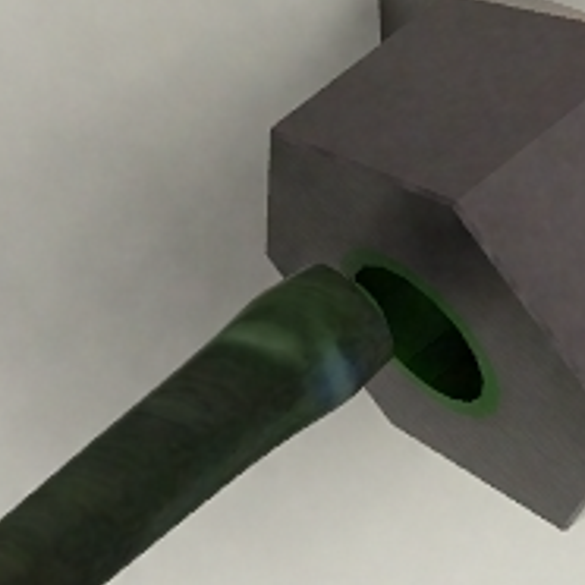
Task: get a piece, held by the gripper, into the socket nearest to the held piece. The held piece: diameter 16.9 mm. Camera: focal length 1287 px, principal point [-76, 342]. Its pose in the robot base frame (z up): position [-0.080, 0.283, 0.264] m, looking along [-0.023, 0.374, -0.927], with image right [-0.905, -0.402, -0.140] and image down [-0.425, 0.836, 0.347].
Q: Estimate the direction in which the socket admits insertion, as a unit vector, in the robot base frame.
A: [-0.46, -0.79, -0.40]
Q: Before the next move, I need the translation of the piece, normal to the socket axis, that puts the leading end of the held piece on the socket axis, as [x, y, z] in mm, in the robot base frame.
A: [-6.9, 3.7, 0.6]
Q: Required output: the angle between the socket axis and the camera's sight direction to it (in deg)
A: 68.2
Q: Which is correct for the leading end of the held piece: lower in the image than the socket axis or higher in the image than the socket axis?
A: Higher
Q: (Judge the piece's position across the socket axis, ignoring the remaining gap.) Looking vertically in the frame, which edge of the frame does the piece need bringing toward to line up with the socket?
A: The bottom edge
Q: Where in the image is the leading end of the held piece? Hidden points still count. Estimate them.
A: [359, 301]
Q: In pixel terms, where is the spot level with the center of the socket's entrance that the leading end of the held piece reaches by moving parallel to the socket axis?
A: [382, 283]
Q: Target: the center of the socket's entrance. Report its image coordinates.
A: [416, 333]
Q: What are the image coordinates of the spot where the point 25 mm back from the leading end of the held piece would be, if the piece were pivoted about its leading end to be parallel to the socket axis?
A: [204, 423]
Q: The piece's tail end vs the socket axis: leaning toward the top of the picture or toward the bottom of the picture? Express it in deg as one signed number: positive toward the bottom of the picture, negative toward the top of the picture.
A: 0.7
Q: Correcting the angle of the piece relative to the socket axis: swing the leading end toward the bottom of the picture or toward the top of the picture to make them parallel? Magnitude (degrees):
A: 0.7 deg down
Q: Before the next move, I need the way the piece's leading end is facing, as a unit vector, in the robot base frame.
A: [-0.45, -0.79, -0.41]
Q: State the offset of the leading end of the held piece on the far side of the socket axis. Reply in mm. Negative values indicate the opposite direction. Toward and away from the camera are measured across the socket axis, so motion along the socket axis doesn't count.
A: -2.6
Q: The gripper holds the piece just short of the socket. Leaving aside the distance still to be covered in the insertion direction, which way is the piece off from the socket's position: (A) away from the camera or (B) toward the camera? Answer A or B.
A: B
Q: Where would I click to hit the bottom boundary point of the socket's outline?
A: [476, 401]
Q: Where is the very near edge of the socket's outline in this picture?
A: [445, 313]
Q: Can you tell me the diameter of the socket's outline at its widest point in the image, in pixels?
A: 175
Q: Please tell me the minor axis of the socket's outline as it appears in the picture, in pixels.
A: 66
